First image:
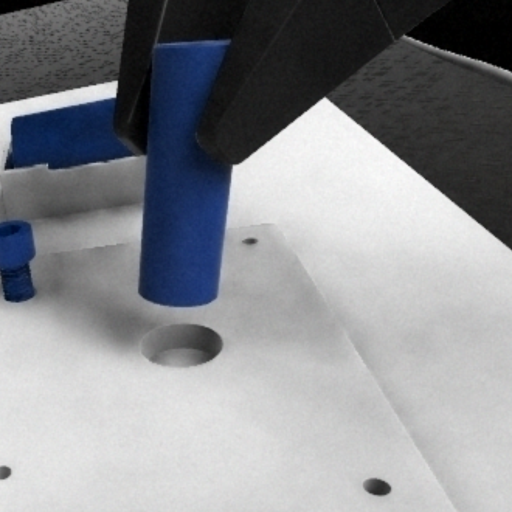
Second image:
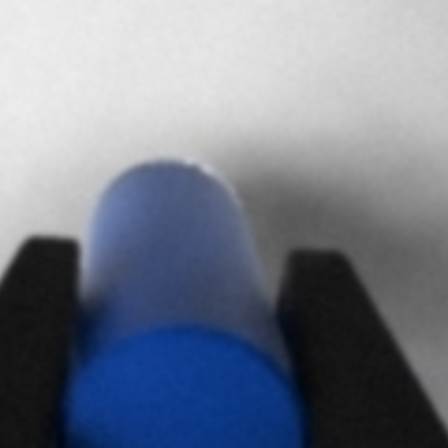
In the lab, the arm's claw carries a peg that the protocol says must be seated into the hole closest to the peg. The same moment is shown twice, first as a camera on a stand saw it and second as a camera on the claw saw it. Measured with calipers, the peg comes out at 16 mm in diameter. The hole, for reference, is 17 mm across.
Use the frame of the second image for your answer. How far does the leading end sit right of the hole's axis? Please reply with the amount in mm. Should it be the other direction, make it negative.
-0.3
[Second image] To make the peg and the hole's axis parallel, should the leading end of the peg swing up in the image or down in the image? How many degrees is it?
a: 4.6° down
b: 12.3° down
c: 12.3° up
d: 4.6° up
b
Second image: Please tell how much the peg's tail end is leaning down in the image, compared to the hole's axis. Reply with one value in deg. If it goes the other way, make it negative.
12.3
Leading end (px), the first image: (177, 294)
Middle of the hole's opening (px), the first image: (180, 344)
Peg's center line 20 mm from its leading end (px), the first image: (185, 200)
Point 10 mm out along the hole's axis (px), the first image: (178, 305)
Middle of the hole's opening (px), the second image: (169, 236)
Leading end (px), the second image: (168, 238)
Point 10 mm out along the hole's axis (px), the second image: (170, 241)
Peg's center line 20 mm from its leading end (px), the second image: (172, 301)
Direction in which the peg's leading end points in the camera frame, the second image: [0.01, -0.16, 0.99]
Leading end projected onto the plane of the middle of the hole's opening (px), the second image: (166, 232)
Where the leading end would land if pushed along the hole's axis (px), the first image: (179, 345)
